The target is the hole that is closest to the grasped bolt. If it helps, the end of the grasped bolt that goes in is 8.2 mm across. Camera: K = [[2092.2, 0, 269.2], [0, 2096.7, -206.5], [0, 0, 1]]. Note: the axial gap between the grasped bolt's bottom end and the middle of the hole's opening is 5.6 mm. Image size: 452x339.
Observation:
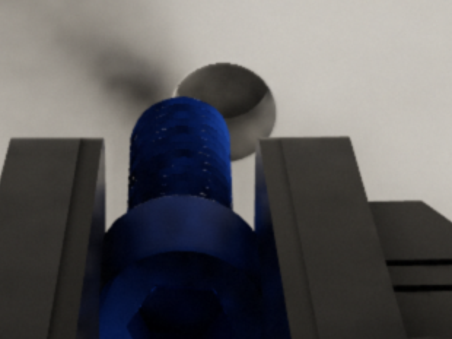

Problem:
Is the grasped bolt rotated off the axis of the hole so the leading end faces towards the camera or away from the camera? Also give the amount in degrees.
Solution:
towards, 4°
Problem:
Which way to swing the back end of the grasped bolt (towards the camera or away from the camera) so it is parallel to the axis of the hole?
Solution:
towards
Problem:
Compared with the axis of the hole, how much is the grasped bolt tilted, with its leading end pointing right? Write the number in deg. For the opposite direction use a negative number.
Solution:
-1
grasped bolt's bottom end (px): (180, 139)
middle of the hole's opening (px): (222, 113)
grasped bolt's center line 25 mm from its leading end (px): (180, 305)
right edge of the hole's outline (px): (274, 113)
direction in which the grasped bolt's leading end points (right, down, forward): [-0.04, -0.32, 0.95]
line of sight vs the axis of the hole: 23°
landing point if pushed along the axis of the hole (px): (181, 113)
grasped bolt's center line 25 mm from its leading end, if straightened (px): (175, 282)
